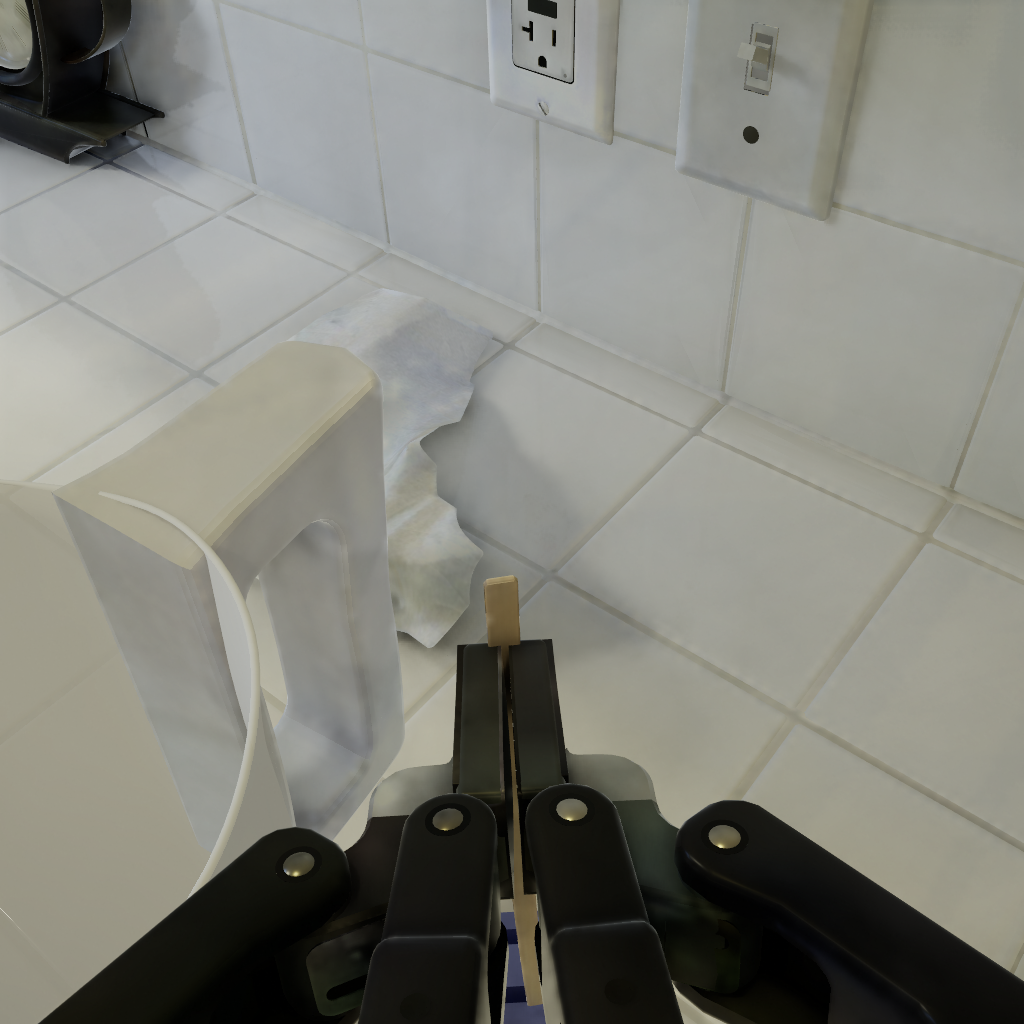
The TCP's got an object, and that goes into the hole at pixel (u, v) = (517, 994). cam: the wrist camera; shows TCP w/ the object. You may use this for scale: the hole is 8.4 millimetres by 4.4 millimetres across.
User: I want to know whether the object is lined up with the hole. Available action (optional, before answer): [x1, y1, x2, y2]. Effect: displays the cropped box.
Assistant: [500, 914, 610, 1024]
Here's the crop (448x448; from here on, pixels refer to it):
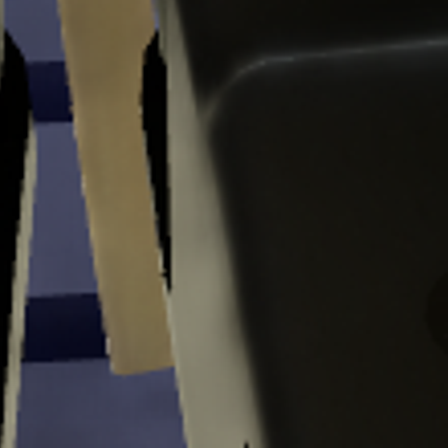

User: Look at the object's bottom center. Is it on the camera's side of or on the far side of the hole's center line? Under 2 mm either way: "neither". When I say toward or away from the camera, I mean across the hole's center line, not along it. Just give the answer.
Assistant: camera's side

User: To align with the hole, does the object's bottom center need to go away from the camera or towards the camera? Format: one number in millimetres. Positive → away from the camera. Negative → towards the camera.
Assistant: +4.7

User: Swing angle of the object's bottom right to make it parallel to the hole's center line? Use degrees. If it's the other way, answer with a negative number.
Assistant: -1.0

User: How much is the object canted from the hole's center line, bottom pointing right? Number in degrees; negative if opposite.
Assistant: +1.0

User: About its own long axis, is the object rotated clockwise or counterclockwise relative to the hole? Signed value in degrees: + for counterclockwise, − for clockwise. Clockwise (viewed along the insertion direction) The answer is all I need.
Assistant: +6.2

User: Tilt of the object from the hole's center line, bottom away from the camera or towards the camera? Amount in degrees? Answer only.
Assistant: away, 0.7°

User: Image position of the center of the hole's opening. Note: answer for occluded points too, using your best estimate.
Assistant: [72, 327]

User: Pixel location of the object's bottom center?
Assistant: [150, 361]

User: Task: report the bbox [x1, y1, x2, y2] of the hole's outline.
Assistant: [11, 291, 133, 363]

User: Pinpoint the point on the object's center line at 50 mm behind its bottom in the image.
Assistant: [124, 49]

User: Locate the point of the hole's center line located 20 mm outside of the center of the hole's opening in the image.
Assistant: [64, 209]

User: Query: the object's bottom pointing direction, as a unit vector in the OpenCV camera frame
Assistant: [0.05, 0.69, 0.72]

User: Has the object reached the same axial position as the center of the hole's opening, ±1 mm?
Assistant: no

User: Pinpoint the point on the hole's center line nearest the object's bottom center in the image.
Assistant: [69, 294]

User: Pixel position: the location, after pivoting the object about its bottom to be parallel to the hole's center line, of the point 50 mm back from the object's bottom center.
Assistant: [138, 38]

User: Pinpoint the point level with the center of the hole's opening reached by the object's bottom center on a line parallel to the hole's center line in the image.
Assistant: [151, 393]
